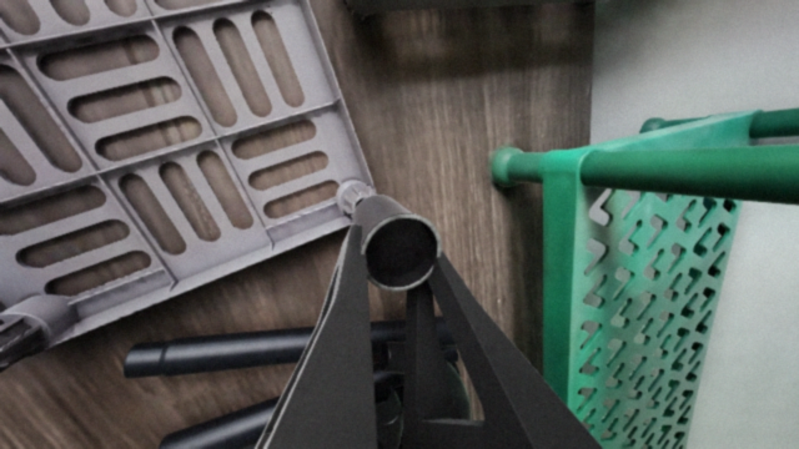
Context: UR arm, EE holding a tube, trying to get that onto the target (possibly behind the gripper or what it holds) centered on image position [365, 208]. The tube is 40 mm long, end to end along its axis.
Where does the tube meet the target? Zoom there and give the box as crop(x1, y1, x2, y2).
crop(300, 160, 430, 290)
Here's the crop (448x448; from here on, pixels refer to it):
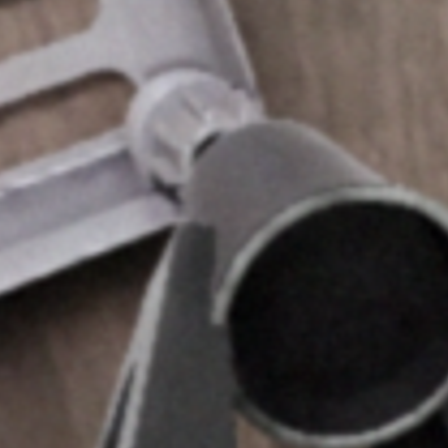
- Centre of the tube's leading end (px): (267, 198)
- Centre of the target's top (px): (228, 166)
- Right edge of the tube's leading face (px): (347, 193)

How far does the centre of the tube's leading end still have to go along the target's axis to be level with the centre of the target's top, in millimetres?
Can't tell exactly from this far: probably 15 to 31 mm. A closer look would help.
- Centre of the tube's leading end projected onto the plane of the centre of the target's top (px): (230, 167)

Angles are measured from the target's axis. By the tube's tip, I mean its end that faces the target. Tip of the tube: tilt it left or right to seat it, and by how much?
Left by 2°

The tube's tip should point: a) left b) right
a

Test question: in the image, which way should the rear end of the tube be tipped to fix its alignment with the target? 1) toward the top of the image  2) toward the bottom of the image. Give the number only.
1

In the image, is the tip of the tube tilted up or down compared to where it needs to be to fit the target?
up

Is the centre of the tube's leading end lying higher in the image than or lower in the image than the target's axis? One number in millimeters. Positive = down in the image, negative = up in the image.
0
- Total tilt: 6°
